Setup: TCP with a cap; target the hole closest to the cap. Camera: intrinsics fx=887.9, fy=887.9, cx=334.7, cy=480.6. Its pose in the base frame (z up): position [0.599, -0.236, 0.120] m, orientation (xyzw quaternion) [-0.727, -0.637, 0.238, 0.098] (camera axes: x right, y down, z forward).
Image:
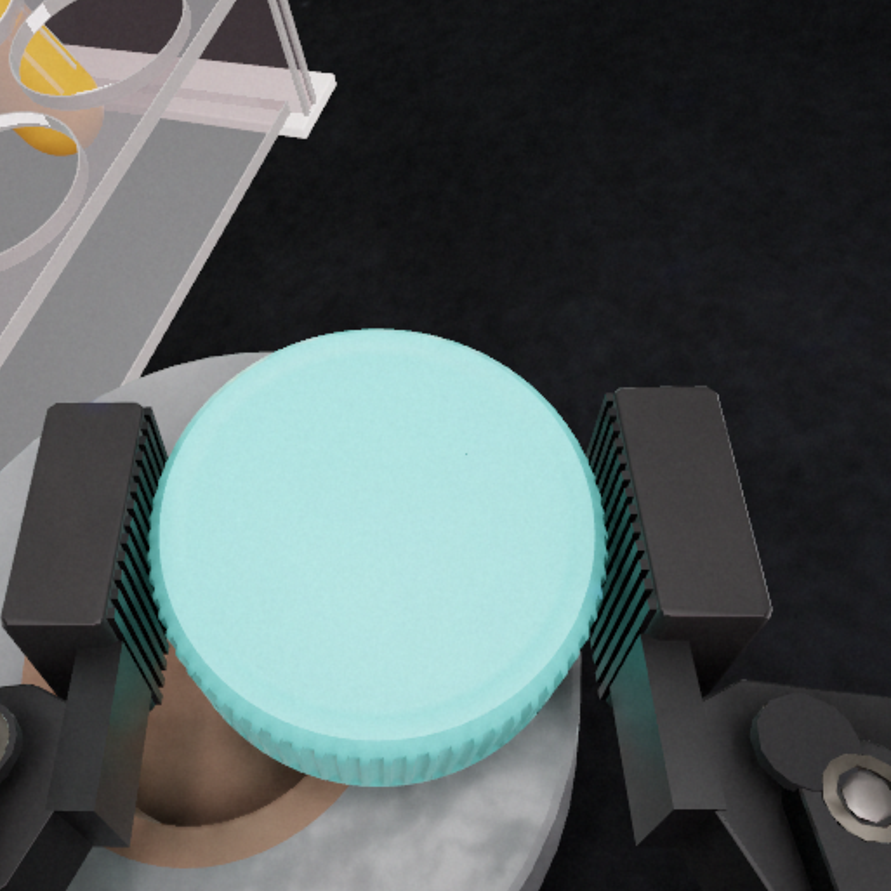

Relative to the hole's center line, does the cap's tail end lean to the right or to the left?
right
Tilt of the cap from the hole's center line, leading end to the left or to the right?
left
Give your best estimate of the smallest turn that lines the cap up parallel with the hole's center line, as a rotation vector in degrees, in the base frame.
[10, -5, 0]
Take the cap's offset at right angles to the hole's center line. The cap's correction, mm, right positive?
-22 mm
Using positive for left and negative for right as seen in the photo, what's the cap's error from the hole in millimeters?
-22 mm
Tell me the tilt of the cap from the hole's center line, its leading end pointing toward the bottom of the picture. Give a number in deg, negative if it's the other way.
-3.9
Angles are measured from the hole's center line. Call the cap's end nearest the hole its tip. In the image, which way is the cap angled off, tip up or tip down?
Tip up
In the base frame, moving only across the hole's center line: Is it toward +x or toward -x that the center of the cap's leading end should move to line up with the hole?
-x
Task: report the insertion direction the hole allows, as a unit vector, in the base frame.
[0.00, 0.00, -1.00]
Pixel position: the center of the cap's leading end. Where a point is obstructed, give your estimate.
[375, 574]
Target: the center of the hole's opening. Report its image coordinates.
[203, 652]
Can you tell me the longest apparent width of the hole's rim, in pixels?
337
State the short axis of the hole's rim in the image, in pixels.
293
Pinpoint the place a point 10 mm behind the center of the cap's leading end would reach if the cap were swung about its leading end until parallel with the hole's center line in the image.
[351, 527]
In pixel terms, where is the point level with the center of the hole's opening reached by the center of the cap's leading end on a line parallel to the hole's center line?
[406, 634]
